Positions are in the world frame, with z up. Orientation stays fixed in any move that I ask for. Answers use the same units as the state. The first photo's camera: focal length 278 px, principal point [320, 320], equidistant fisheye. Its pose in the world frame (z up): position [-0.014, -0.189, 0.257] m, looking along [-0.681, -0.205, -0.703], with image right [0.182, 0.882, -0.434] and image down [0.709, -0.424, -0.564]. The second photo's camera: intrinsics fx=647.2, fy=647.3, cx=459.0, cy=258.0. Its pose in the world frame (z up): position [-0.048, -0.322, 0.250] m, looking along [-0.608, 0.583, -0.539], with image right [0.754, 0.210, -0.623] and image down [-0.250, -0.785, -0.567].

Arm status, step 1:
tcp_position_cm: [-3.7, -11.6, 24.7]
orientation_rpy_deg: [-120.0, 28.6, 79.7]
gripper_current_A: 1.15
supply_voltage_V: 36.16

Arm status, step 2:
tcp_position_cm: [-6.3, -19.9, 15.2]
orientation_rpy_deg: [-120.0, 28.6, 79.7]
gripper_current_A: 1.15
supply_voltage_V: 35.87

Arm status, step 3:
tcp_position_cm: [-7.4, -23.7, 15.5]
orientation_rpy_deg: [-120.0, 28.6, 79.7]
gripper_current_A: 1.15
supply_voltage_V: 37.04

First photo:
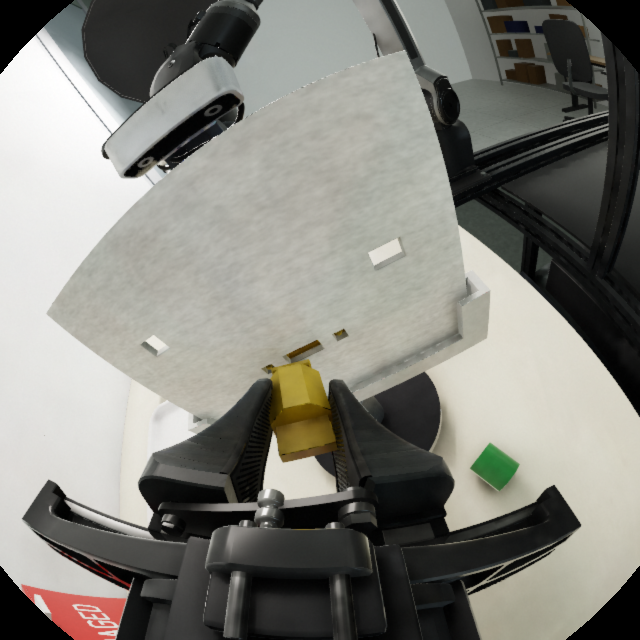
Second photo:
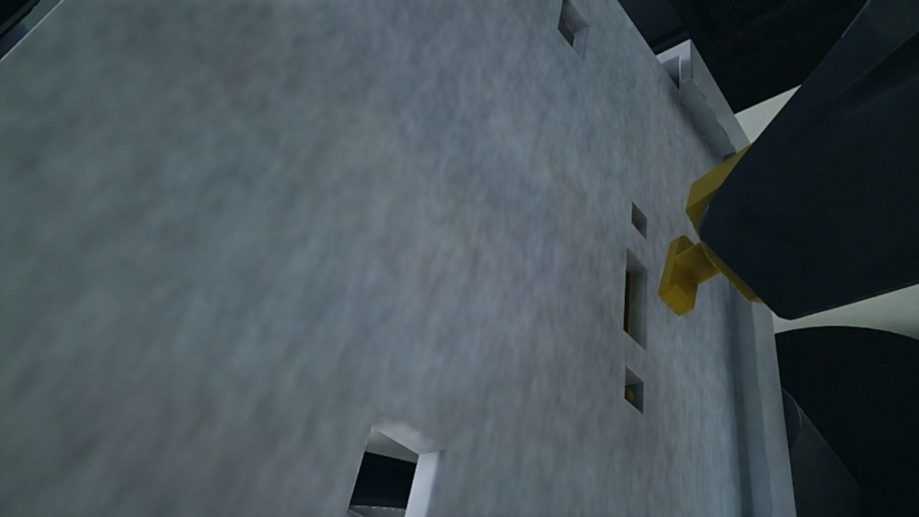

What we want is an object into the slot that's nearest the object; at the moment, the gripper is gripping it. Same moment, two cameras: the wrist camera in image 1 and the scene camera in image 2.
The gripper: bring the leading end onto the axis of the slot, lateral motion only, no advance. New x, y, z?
[-7.4, -23.2, 14.7]
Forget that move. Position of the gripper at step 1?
[-3.7, -11.6, 24.7]
